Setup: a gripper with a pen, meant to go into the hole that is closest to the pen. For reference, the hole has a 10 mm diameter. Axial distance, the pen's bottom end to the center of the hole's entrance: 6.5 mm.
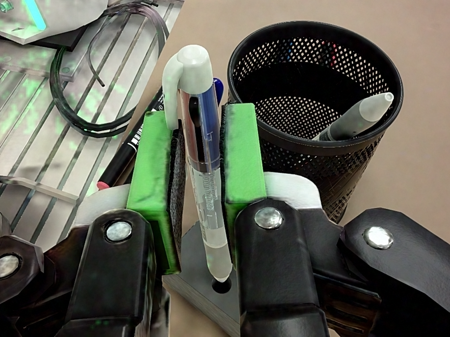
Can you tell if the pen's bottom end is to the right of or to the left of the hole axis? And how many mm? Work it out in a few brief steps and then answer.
Leading end at x=221, y=279, hole at x=221, y=283
Gap along the axis ≈ 6.5 mm
Pushed straight in, it lands at x=221, y=284
Its miss has a component of 0.1 px to the left
Scale that way ≈ 2.02 px/mm
Offset = 0.1 / 2.02 = 0.0 mm
Final answer: 0.0 mm
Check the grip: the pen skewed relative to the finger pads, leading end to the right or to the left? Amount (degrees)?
1° left
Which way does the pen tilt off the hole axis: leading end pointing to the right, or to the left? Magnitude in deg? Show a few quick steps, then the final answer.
Leading end at x=221, y=279
50 mm back along its center line: x=216, y=236
If it were straight, that would be at x=226, y=232
The difference has a component of 9.9 px to the left
At about 2.58 px/mm, that's 9.9 / 2.58 = 3.8 mm
Its top leans asin(3.8 / 50) = 4° that way, so its leading end points to the right
Final answer: 4° right
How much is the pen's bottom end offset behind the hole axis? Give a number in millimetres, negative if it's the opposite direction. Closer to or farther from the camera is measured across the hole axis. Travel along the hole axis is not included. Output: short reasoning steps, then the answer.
Leading end at x=221, y=279, hole at x=221, y=283
Gap along the axis ≈ 6.5 mm
Pushed straight in, it lands at x=221, y=284
Its miss has a component of 0.3 px toward the viewer
Scale that way ≈ 1.96 px/mm
Offset = 0.3 / 1.96 = 0.2 mm
Final answer: -0.2
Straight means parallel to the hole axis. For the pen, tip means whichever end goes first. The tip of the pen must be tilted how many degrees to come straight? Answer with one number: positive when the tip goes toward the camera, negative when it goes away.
+3°
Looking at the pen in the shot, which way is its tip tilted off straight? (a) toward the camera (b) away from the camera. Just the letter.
b
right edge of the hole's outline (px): x=231, y=284
